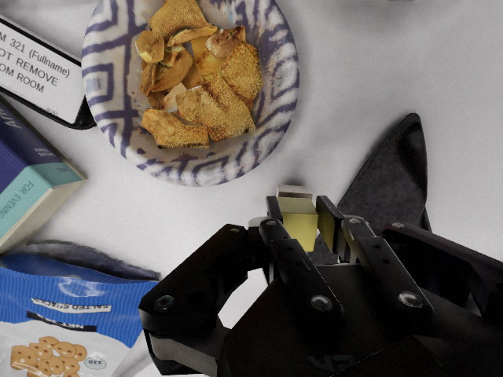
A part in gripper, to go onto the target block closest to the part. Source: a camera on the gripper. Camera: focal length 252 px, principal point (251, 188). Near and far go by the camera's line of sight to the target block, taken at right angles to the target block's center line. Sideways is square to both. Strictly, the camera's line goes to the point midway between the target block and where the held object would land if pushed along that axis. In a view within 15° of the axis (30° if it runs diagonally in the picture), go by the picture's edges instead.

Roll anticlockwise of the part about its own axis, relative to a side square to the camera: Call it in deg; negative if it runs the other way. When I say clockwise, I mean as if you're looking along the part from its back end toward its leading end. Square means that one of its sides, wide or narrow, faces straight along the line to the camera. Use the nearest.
-26

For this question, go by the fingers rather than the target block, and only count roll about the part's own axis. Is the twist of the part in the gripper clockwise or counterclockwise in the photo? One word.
clockwise

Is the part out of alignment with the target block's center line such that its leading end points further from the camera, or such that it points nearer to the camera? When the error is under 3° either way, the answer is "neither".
nearer

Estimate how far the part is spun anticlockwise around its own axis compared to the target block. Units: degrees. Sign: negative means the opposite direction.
0

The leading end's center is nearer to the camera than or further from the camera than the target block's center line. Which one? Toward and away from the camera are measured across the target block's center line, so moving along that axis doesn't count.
further

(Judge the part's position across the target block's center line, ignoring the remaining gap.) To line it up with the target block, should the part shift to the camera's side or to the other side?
the camera's side
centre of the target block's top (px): (294, 206)
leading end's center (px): (289, 214)
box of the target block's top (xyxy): [275, 191, 313, 220]
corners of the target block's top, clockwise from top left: (278, 191), (313, 194), (309, 220), (275, 217)
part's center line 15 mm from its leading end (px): (293, 223)
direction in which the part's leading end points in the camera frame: [-0.03, -0.34, 0.94]
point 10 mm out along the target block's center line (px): (296, 209)
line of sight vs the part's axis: 28°

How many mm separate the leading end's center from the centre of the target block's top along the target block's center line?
Unclear at this size: roughly 0 to 9 mm. A closer look would help.
